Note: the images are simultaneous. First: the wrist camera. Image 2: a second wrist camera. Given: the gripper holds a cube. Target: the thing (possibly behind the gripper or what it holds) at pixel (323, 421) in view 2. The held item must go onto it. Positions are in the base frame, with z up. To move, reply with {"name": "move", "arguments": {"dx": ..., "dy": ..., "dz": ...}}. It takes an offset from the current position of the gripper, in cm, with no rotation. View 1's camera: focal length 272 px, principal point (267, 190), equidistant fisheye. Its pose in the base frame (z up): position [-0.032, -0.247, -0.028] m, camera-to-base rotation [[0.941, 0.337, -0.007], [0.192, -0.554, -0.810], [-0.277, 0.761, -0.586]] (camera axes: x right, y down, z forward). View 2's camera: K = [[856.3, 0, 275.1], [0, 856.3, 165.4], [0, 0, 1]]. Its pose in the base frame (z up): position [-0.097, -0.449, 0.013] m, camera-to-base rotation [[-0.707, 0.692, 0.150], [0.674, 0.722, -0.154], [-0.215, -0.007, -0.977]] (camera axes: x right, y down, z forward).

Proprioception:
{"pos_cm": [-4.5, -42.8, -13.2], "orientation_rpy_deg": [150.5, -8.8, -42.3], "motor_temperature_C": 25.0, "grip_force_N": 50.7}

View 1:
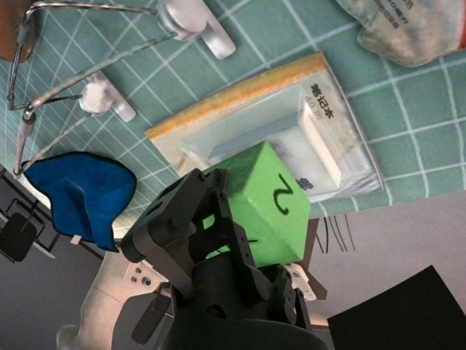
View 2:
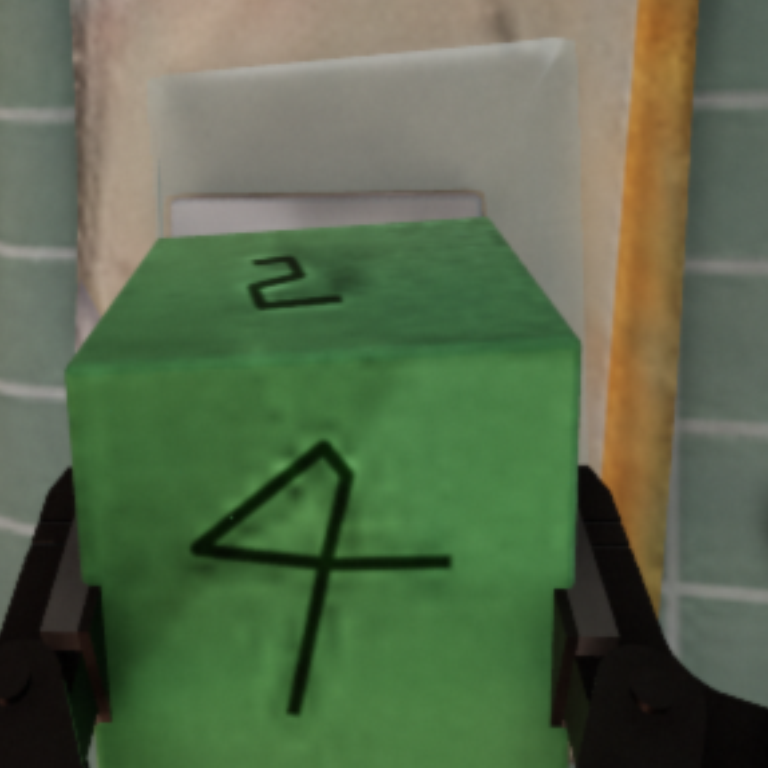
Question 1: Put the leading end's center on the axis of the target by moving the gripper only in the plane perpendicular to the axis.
{"name": "move", "arguments": {"dx": 0.9, "dy": 0.6, "dz": 0.0}}
